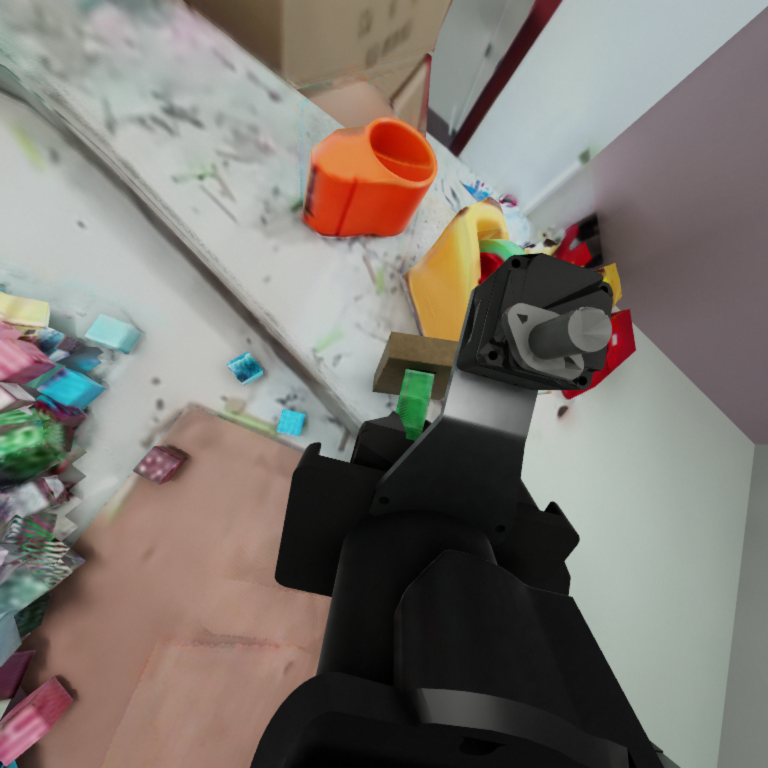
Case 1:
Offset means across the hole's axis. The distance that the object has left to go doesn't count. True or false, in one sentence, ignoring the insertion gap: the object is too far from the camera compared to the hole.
False, it is not too far from the camera.

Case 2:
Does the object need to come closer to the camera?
No.

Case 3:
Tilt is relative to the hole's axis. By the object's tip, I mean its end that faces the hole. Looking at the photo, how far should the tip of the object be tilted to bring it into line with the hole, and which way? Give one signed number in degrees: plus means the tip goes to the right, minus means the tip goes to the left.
-8.0°
